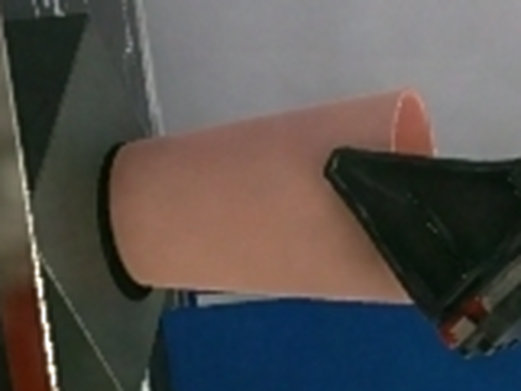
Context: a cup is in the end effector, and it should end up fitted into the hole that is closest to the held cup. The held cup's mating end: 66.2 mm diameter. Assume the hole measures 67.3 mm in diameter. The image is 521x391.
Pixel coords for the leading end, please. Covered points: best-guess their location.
[136, 215]
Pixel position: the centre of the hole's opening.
[130, 223]
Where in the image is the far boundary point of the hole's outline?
[159, 221]
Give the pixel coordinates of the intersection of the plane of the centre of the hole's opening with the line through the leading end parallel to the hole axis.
[135, 215]
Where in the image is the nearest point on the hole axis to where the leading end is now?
[131, 223]
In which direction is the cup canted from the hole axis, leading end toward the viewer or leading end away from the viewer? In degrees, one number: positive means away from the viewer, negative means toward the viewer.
-0.3
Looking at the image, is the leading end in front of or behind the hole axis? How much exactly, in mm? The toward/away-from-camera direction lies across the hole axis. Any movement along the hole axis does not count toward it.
Unclear from this view: somewhere between 2.0 mm behind and 17.0 mm behind. I'd look again from closer, or from another side.
